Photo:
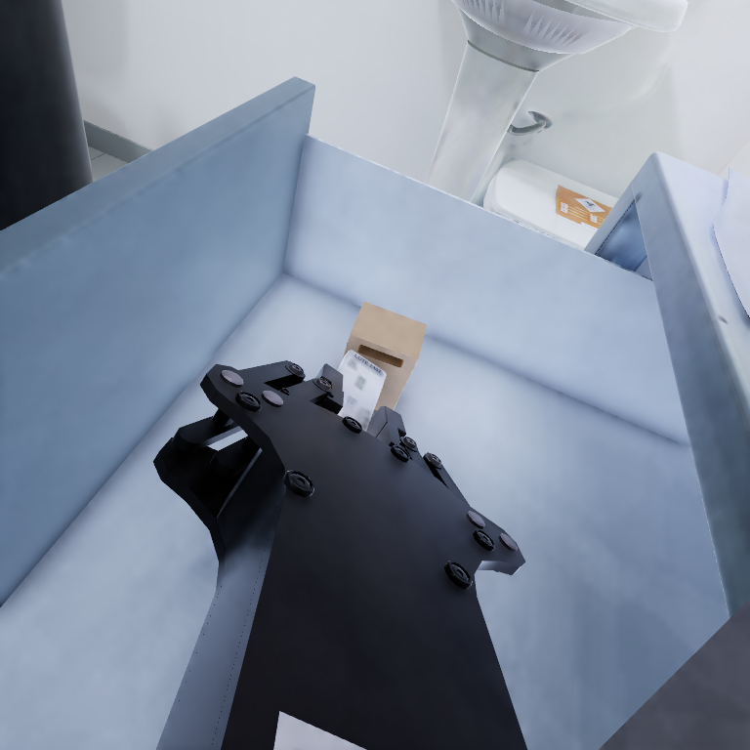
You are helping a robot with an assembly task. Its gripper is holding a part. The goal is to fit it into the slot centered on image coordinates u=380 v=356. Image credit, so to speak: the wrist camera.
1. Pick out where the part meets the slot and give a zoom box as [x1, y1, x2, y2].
[320, 310, 450, 440]
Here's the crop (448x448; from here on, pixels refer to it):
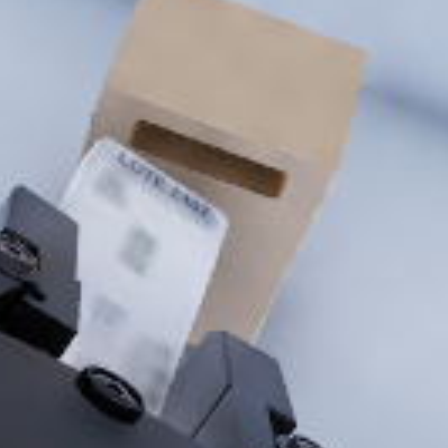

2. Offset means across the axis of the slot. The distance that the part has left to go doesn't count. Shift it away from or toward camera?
Toward

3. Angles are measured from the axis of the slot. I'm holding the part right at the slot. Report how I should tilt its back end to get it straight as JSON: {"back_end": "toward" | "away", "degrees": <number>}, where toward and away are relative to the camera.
{"back_end": "away", "degrees": 6}

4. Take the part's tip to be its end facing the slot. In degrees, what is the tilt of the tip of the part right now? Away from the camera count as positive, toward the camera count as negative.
+6°

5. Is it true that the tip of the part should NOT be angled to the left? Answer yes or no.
no

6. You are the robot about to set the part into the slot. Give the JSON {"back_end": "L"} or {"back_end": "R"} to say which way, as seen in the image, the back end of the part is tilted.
{"back_end": "L"}

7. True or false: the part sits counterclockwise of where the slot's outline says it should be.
False.

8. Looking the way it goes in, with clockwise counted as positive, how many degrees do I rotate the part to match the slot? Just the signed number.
-15

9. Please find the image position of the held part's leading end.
[159, 185]

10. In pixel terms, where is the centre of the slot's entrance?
[207, 159]

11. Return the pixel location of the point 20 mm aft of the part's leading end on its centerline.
[117, 282]

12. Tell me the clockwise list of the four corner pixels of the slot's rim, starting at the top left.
[136, 117], [290, 174], [277, 201], [126, 145]

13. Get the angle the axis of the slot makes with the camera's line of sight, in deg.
44

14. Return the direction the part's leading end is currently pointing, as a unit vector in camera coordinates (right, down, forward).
[0.23, -0.60, 0.77]

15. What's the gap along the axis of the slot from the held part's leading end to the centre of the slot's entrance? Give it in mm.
2.7 mm

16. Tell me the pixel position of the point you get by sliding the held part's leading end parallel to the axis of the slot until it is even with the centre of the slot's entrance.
[164, 171]

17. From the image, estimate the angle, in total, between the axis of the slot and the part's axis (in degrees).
6
